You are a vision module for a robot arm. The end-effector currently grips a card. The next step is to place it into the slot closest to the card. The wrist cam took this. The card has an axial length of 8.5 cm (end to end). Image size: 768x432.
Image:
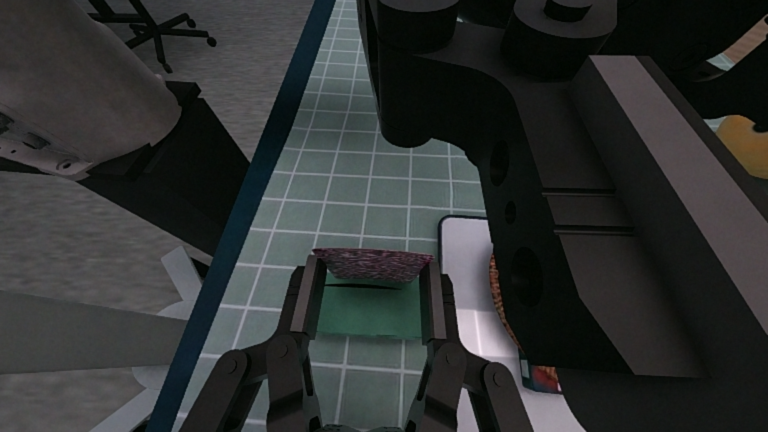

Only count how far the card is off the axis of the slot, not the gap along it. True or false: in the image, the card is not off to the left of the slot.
True

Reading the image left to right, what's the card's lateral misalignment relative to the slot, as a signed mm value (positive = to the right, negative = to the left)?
+11.8 mm

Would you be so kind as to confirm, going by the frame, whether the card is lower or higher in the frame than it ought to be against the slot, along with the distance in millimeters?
Higher, 2.9 mm

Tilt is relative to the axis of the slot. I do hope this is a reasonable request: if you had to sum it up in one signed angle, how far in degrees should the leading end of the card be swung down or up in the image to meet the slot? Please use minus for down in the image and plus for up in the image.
-6°

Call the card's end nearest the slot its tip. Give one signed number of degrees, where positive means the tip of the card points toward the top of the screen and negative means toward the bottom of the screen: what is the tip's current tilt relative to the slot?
6

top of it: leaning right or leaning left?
right
